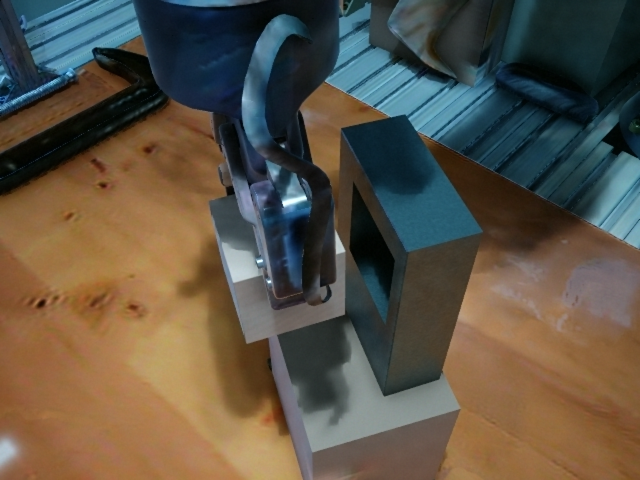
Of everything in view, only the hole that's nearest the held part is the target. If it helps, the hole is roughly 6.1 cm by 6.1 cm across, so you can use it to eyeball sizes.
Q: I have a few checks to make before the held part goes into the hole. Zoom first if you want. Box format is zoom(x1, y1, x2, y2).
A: zoom(120, 120, 400, 400)
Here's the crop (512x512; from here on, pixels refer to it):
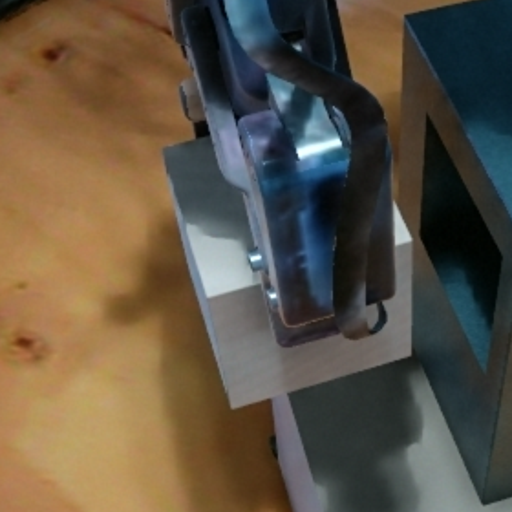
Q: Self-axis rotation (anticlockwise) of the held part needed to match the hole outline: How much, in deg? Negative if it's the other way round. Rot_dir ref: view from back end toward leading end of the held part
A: 0
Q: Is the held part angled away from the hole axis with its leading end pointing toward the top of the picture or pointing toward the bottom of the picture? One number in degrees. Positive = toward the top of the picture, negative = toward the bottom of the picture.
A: +1
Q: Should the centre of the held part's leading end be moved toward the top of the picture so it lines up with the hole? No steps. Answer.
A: no
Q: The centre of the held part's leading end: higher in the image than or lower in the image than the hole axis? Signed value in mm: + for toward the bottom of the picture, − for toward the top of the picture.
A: -10.7
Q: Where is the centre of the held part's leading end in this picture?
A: (380, 229)
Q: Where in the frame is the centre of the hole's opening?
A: (456, 245)
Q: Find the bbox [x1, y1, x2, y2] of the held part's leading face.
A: [347, 99, 413, 356]
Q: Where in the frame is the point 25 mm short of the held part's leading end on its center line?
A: (303, 251)
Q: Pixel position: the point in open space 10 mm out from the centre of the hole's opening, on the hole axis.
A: (426, 253)
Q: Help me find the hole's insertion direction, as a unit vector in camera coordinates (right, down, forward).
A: [0.95, -0.24, 0.21]
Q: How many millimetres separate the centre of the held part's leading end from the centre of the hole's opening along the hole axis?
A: 22.5 mm
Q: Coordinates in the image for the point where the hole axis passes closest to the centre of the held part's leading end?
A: (388, 262)
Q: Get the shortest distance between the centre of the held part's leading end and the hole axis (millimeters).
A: 10.7
